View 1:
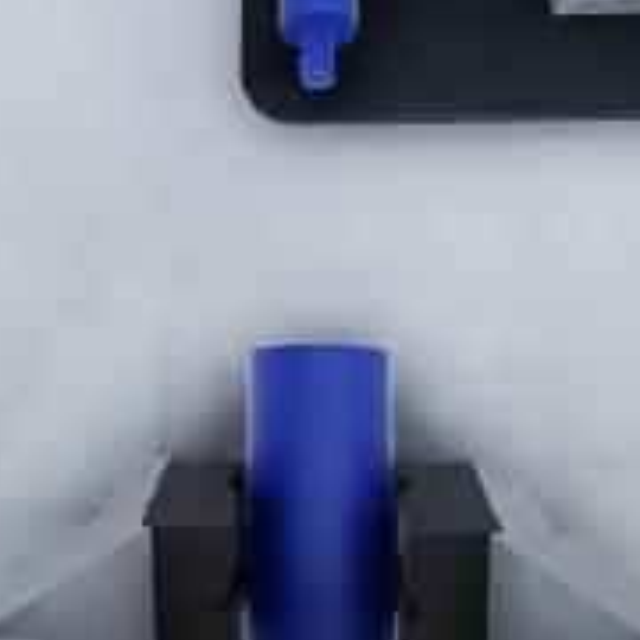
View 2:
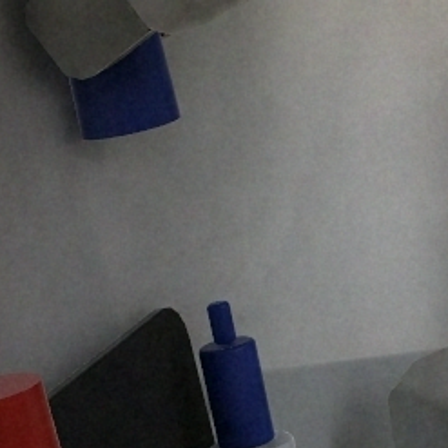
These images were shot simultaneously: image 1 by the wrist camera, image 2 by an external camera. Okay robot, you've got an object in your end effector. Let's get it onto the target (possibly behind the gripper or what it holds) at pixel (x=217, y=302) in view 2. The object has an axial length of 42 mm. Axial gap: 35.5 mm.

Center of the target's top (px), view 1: x=317, y=83
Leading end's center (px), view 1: x=319, y=353
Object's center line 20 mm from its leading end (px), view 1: x=320, y=517
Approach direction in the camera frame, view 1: [0.01, -0.95, 0.30]
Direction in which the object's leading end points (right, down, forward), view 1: [0.01, -0.95, 0.31]
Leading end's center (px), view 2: x=131, y=127
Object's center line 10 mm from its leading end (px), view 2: x=119, y=74
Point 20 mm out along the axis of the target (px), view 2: x=192, y=200
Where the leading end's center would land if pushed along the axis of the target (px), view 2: x=175, y=308
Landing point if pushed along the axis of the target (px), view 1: x=317, y=111
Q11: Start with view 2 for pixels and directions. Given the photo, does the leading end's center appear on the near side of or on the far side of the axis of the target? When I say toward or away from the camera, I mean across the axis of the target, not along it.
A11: Far side
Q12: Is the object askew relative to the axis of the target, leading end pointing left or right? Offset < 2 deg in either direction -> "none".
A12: none
